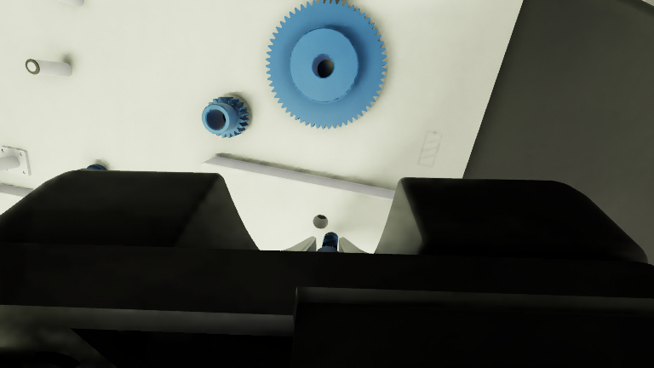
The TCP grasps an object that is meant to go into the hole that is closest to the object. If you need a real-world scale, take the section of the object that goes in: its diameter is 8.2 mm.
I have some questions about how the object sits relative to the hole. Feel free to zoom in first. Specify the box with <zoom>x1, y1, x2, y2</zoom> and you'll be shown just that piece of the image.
<zoom>260, 190, 360, 290</zoom>
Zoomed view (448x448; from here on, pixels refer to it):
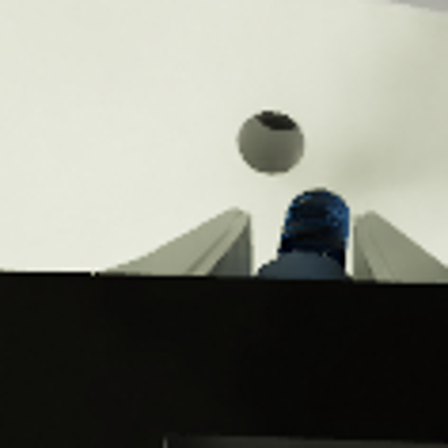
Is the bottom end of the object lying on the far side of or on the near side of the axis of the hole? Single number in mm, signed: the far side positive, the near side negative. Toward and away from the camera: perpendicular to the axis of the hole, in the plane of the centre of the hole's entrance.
+4.4
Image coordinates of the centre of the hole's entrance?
[271, 143]
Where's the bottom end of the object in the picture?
[318, 215]
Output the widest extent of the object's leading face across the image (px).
66
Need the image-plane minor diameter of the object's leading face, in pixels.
59
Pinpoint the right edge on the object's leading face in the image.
[350, 222]
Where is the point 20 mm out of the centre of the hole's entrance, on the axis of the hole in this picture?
[253, 216]
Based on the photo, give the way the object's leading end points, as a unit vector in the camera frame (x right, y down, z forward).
[0.10, -0.29, 0.95]
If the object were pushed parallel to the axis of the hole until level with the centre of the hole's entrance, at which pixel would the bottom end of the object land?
[322, 184]
